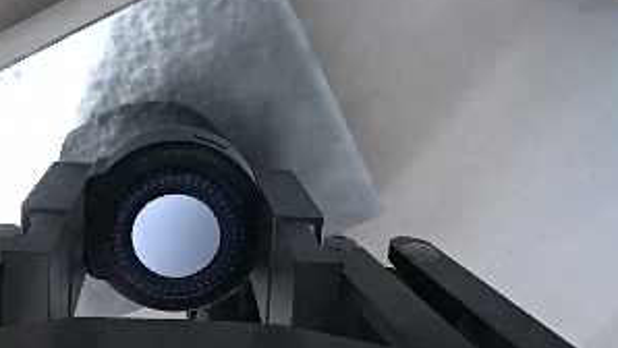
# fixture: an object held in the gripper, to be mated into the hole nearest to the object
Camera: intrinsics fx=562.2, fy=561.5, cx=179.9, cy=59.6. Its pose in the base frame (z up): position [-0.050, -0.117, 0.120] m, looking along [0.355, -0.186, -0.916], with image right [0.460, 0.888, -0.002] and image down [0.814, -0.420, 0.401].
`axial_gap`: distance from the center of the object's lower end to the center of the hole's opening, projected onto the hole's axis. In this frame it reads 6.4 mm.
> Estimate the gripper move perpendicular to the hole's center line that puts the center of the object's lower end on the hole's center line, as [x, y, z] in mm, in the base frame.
[-3.4, -3.2, 0.0]

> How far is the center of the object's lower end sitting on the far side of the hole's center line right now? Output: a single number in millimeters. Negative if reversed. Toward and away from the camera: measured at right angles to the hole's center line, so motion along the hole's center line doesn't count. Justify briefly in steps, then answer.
Leading end at (170, 204), hole at (147, 176)
Gap along the axis ≈ 6.4 mm
Pushed straight in, it lands at (171, 182)
Its miss has a component of 5.5 px further from the camera
Scale that way ≈ 4.43 px/mm
Offset = 5.5 / 4.43 = 1.2 mm
So: +1.2

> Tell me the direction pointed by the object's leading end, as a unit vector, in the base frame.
[0.22, -0.13, -0.97]

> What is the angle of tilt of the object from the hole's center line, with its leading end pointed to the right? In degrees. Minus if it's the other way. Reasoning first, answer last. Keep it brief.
Leading end at (170, 204)
10 mm back along its center line: (170, 230)
If it were straight, that would be at (169, 244)
The difference has a component of 0.0 px to the left
At about 6.23 px/mm, that's 0.0 / 6.23 = 0.0 mm
Its back end leans asin(0.0 / 10) = 0° that way
So: 0

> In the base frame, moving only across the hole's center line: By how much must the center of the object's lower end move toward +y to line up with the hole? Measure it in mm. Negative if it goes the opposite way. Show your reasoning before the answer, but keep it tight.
Move to the right ≈ -4.5 mm, along [0.52, 0.86, 0.00]
Move further from the camera ≈ -1.2 mm, along [0.86, -0.52, 0.00]
y: -4.5 × 0.86 + -1.2 × -0.52 = -3.2 mm
So: -3.2

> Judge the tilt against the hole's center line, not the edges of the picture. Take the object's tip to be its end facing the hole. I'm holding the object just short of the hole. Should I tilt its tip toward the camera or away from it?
Toward the camera.

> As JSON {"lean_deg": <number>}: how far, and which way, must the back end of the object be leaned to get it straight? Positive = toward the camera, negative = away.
{"lean_deg": -15}

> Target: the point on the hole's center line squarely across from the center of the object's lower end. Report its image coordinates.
(145, 197)
